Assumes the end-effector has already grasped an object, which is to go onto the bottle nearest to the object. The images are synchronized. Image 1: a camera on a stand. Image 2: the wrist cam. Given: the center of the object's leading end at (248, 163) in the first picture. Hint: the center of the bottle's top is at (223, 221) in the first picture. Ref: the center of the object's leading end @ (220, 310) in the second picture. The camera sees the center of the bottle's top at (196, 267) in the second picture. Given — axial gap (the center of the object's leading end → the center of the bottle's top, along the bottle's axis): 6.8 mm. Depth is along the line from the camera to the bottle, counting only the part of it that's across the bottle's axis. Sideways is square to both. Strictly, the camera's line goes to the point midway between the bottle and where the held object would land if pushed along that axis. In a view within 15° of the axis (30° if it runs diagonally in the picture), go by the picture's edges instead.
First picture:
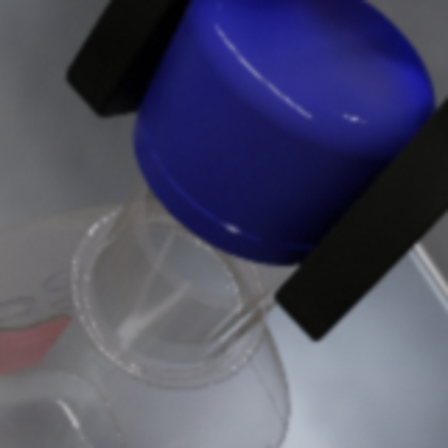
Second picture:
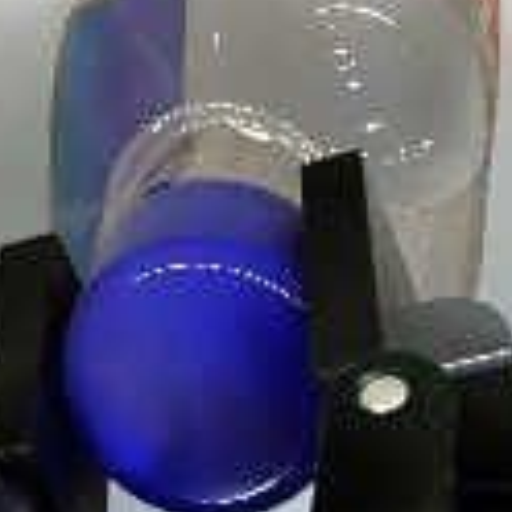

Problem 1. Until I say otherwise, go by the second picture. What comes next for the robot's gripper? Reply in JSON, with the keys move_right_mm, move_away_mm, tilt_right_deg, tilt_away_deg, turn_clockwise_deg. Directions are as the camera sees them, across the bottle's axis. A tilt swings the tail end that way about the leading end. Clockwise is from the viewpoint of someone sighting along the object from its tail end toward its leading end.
{"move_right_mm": -4.9, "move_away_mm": -0.4, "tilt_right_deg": -6, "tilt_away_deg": -1, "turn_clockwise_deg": 0}

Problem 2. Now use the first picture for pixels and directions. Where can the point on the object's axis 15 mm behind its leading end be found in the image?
(302, 79)

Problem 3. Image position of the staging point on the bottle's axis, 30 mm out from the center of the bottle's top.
(334, 70)

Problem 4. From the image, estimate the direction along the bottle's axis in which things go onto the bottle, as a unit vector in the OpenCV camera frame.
[-0.27, 0.58, 0.77]

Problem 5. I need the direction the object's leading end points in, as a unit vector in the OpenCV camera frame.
[-0.30, 0.65, 0.69]

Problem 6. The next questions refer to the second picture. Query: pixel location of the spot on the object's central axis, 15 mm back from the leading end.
(208, 362)

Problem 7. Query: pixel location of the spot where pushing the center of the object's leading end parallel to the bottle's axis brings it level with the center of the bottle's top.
(229, 293)

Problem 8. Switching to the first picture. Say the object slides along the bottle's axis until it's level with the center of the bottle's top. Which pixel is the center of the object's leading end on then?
(228, 192)
